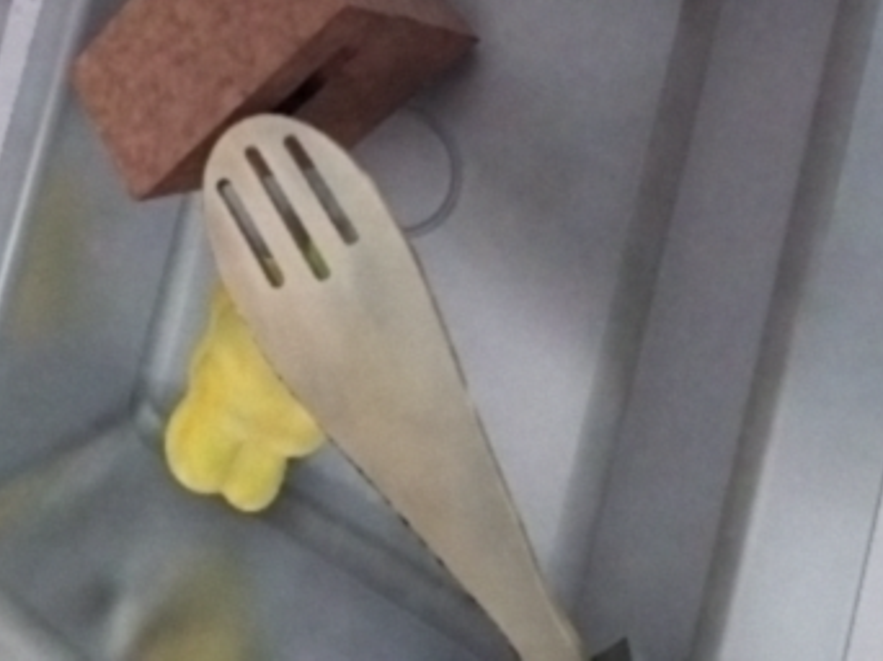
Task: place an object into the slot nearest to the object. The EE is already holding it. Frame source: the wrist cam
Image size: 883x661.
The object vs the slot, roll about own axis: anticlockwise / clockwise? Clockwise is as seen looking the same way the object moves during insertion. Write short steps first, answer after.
Across its leading end, its midline runs from (211, 142) to (258, 108)
Matched to the slot, that would run from (216, 142) to (254, 108)
So it's rolled about 20° clockwise
Answer: clockwise

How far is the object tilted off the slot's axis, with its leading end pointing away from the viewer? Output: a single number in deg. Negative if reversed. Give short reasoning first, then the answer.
If it were straight, the object would be seen about 71° from end-on
It's seen about 71° from end-on
Its rear end leans 71 - 71 = 0°
Answer: 0

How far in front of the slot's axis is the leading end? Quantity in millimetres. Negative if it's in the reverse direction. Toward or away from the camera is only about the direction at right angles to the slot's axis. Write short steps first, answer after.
Leading end at (235, 125), slot at (294, 102)
Gap along the axis ≈ 2.1 mm
Pushed straight in, it lands at (229, 117)
Its miss has a component of 22.1 px toward the viewer
Scale that way ≈ 1.63 px/mm
Offset = 22.1 / 1.63 = 13.6 mm
Answer: +13.6

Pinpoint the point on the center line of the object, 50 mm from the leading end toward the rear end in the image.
(384, 375)

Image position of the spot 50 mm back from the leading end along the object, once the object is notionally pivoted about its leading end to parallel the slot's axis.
(385, 375)
